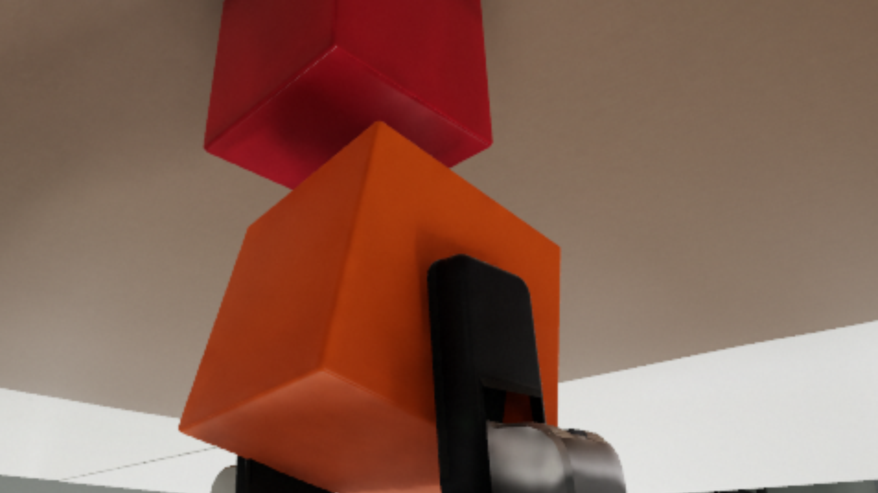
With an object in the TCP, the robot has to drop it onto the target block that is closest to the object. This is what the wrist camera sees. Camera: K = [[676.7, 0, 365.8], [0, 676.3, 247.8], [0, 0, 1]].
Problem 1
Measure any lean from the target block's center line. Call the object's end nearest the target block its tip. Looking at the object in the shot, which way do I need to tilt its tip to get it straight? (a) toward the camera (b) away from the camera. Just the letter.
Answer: a
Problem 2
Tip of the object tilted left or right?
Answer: Right
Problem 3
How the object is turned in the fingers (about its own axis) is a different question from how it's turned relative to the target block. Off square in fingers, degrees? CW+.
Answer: -8°
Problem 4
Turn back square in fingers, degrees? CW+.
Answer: +8°
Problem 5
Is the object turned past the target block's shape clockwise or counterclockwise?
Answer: counterclockwise
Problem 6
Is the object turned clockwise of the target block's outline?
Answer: No.
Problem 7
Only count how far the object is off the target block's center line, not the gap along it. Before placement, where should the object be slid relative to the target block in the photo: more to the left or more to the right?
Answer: It should be slid more to the left.
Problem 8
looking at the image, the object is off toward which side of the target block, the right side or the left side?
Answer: the right side
